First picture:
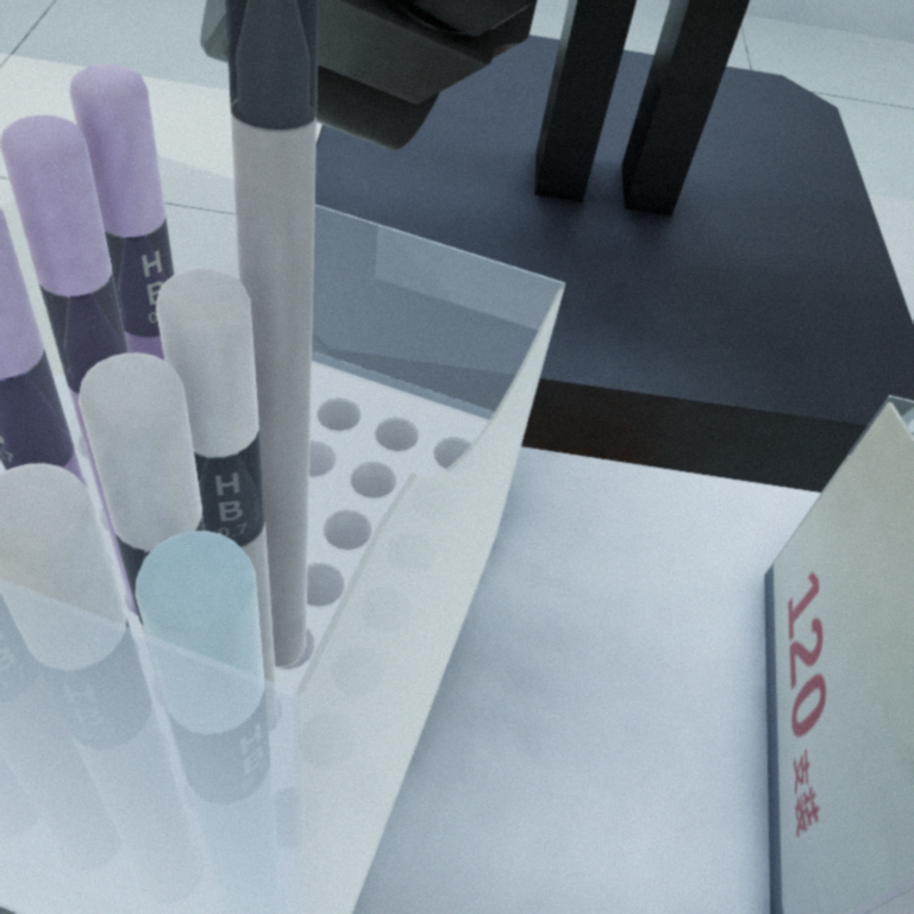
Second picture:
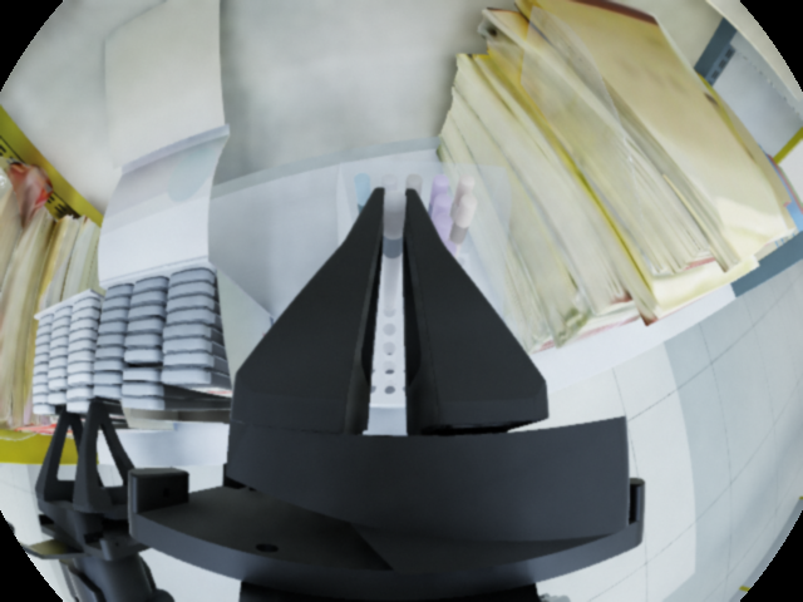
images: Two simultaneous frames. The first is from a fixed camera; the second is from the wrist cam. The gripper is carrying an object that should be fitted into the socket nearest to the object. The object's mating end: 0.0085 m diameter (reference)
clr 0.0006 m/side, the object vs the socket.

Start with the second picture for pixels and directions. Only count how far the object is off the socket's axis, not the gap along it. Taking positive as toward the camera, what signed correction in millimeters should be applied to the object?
+2.9 mm
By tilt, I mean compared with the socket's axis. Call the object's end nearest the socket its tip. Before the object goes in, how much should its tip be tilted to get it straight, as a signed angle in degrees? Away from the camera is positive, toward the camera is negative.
-6°
